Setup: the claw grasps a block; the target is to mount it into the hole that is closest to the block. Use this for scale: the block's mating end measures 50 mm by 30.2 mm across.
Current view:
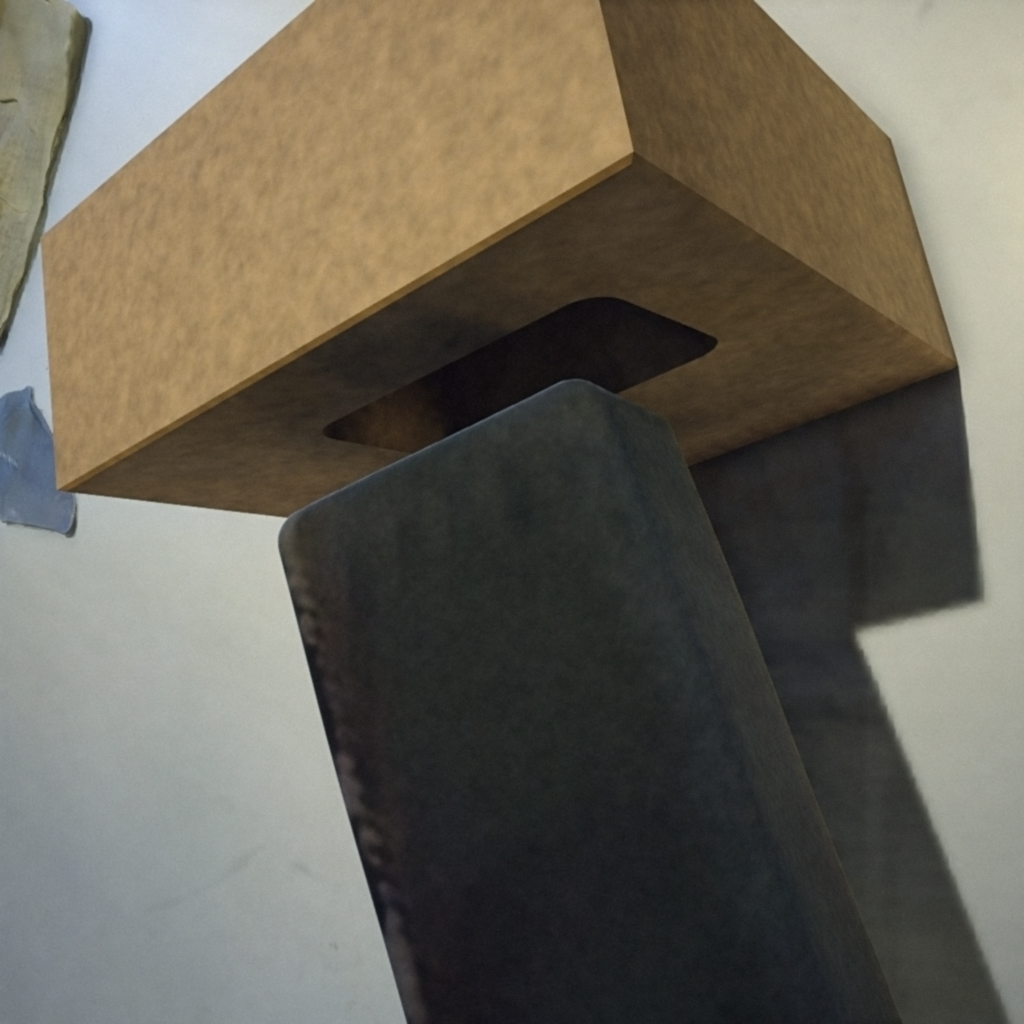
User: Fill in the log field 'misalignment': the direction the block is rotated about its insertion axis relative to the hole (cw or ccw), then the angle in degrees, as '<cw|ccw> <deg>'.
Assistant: cw 10.9

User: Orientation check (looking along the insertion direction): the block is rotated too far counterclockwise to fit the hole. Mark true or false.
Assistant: False

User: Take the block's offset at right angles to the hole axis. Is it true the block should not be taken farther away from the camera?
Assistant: No

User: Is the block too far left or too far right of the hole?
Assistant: left

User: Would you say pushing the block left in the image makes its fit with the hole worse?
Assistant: Yes

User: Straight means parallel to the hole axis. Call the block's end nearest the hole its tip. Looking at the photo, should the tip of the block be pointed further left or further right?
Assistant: It should be pointed further right.
